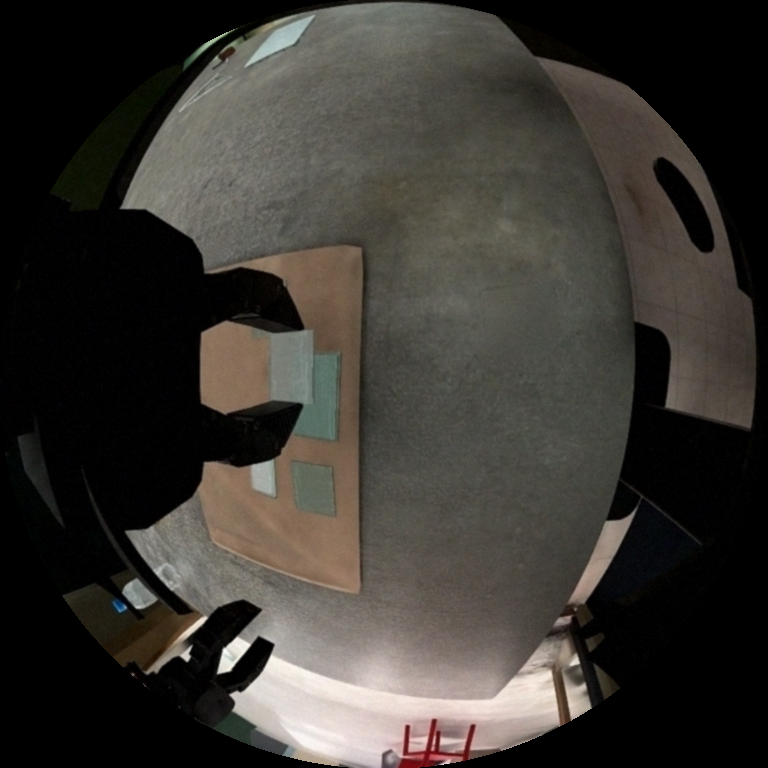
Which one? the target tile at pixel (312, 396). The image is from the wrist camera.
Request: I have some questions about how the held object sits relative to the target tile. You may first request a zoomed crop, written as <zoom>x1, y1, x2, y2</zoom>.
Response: <zoom>210, 250, 440, 480</zoom>
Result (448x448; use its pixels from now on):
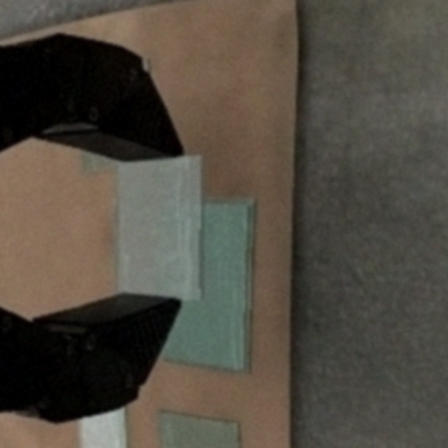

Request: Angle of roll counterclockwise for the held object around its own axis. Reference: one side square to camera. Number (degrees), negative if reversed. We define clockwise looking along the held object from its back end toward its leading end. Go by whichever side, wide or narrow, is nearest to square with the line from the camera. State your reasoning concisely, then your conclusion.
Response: Across its leading end, its midline runs from [159, 295] to [160, 159]
Square to the camera, that would run from [160, 295] to [158, 159]
So it's rolled about 1° clockwise
Final answer: -1
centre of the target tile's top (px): [199, 285]
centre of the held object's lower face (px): [158, 227]
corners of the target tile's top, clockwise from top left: [159, 202], [248, 204], [243, 371], [157, 357]
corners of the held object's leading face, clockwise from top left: [119, 162], [205, 156], [204, 300], [119, 291]
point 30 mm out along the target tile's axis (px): [162, 293]
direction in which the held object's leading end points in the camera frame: [0.31, -0.06, 0.95]
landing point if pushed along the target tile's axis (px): [189, 227]
